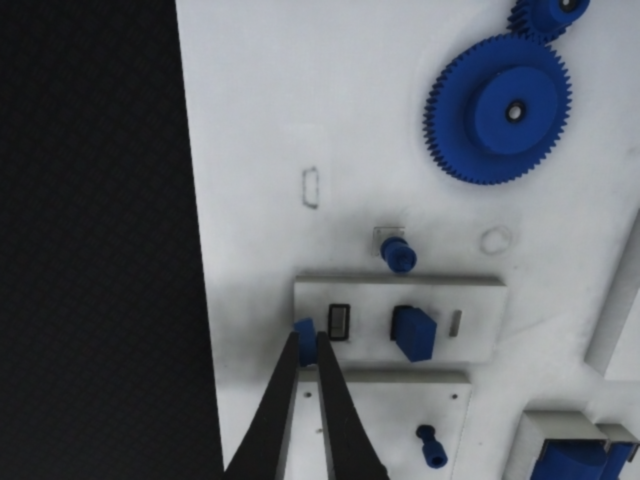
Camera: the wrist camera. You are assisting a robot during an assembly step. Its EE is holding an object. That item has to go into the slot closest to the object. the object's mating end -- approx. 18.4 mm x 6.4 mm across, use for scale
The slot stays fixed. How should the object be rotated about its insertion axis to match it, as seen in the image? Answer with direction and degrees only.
clockwise 15.0 degrees

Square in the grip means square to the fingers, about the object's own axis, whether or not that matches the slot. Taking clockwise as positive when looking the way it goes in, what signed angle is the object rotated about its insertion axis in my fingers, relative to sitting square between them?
-14.6°

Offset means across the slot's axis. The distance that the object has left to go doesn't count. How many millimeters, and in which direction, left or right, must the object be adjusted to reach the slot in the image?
16.4 mm, right

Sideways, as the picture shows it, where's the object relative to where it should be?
Too far left

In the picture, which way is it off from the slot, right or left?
left

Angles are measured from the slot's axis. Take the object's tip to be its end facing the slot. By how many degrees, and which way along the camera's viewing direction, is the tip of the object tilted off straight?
19.6° away from the camera
